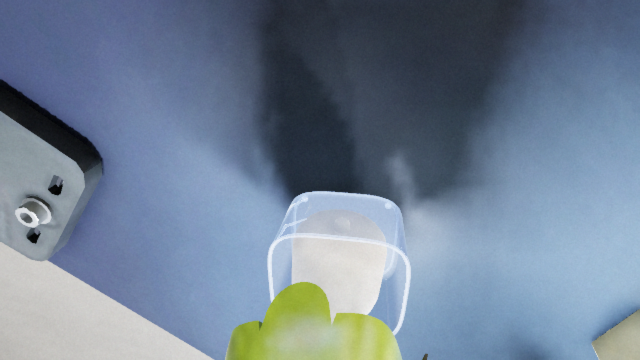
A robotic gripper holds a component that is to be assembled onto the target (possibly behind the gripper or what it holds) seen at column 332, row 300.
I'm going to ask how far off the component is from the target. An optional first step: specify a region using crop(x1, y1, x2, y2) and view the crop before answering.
crop(250, 190, 420, 360)
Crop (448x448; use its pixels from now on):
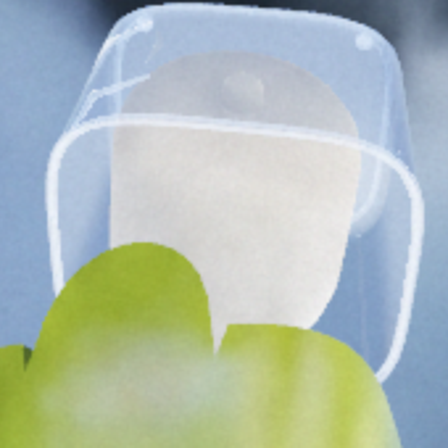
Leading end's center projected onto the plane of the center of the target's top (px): (213, 275)
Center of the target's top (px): (217, 290)
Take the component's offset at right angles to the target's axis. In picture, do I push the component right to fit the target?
Yes
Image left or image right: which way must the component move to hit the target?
Image right
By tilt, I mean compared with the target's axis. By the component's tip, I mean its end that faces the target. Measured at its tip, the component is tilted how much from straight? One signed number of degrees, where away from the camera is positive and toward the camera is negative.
-8.1°
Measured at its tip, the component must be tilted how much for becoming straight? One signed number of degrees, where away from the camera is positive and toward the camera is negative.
+8.1°
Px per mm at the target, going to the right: 8.1
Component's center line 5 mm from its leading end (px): (195, 413)
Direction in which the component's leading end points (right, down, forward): [0.08, -0.61, 0.79]
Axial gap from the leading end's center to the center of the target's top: 13.6 mm
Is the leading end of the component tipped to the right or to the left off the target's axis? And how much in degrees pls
Left, 4.7°
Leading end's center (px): (198, 369)
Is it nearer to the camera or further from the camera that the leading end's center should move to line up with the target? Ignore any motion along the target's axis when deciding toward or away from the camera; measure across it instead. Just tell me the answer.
Further
